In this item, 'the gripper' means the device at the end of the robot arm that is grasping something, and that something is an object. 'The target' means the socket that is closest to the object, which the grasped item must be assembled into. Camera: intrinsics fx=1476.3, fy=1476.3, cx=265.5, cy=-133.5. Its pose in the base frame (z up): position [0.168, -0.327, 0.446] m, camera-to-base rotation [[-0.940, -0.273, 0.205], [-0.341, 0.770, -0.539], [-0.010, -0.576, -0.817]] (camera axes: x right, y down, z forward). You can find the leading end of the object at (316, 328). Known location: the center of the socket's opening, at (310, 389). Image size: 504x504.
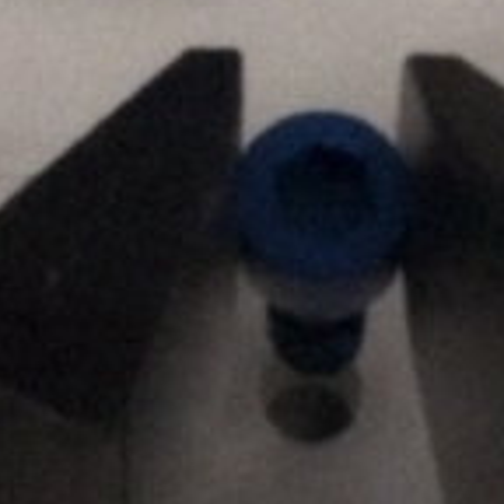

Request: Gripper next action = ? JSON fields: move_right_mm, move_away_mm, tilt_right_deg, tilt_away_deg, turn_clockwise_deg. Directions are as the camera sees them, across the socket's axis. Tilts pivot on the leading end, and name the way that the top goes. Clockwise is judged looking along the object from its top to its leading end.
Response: {"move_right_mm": -0.3, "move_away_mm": -2.8, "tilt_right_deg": 0, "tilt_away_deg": -1, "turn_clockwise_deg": 0}
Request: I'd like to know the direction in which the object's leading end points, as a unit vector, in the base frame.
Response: [-0.01, 0.01, -1.00]
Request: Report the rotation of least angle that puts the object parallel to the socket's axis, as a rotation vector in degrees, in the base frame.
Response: [-1, 0, 0]
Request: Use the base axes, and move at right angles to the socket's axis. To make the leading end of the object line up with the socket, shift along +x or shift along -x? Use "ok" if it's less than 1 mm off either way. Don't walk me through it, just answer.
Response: ok
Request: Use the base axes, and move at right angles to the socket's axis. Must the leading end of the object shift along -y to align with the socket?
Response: No
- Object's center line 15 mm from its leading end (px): (319, 262)
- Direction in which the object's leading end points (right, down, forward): [0.01, 0.59, 0.81]
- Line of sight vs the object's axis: 19°
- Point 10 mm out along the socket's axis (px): (311, 354)
